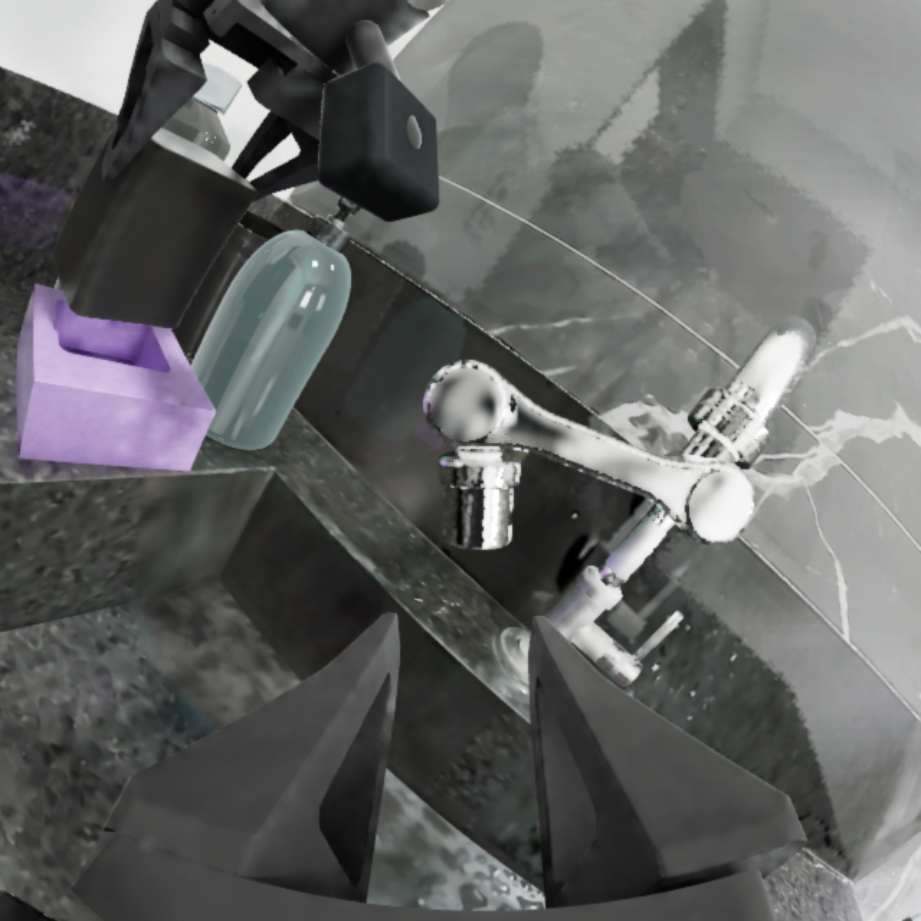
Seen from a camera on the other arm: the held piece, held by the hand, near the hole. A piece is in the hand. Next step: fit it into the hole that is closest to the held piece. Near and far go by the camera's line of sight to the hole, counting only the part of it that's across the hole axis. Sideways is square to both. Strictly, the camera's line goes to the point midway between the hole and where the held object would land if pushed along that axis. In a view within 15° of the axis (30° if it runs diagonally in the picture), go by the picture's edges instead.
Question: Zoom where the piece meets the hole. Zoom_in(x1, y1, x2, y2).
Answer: zoom_in(0, 80, 390, 470)
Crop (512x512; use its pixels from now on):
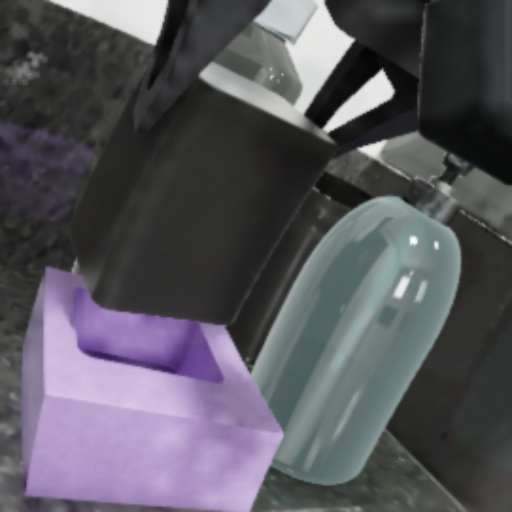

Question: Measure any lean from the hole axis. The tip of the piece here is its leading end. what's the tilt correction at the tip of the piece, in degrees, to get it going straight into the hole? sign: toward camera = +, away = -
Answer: +5°

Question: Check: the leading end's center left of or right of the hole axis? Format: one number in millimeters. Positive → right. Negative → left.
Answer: -8.6

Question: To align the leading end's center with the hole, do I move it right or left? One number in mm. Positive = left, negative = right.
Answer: -8.6

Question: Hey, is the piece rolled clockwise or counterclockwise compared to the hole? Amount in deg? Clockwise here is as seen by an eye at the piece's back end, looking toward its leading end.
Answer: 13° counterclockwise

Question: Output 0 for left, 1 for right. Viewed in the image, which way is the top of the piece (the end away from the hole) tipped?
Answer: 1

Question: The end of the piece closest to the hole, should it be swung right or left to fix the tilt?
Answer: It should be swung right.
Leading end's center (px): [147, 275]
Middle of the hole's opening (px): [144, 332]
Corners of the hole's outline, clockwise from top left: [72, 285], [196, 317], [227, 385], [78, 354]
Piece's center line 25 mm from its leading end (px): [172, 222]
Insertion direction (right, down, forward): [-0.58, 0.78, 0.26]
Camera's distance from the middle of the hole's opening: 29.5 cm
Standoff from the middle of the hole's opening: 25.2 mm
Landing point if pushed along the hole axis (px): [126, 329]
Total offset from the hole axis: 9.3 mm
